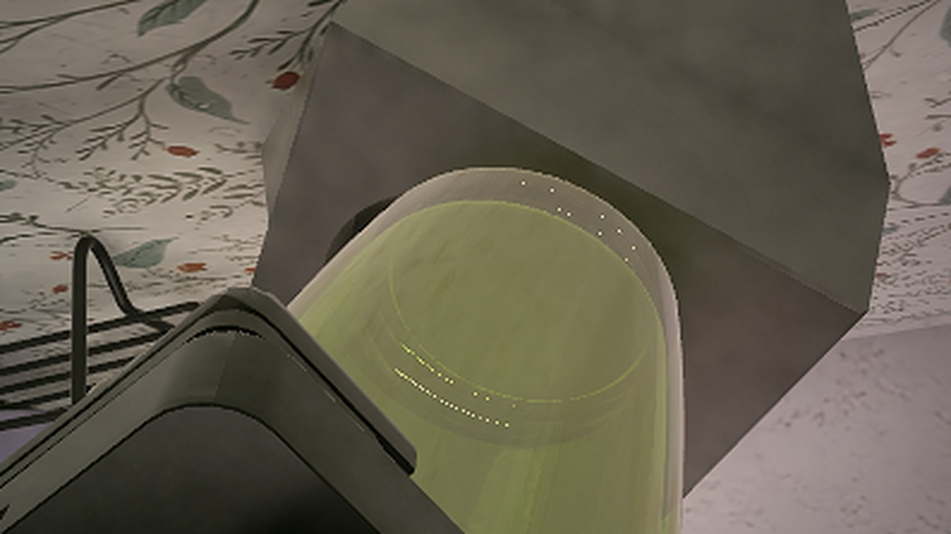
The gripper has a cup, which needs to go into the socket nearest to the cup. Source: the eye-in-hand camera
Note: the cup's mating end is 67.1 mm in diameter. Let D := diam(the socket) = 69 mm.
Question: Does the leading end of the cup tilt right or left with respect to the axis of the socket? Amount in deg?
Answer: 3° left
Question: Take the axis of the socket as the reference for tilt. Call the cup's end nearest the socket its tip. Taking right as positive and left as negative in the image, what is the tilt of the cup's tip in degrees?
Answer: -3°
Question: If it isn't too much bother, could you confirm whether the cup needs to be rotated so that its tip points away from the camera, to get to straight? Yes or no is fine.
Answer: No
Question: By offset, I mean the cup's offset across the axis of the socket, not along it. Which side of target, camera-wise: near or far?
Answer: Near.
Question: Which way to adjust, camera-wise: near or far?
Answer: Far.
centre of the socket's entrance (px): (472, 330)
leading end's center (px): (518, 299)
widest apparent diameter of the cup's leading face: 317 px
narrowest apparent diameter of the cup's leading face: 239 px
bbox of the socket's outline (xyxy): [322, 192, 635, 446]
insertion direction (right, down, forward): [0.37, -0.66, 0.66]
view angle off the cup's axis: 41°
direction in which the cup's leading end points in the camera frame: [0.31, -0.64, 0.70]
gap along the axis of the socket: 0.0038 m
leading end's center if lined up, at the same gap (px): (466, 342)
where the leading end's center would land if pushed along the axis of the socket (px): (524, 287)
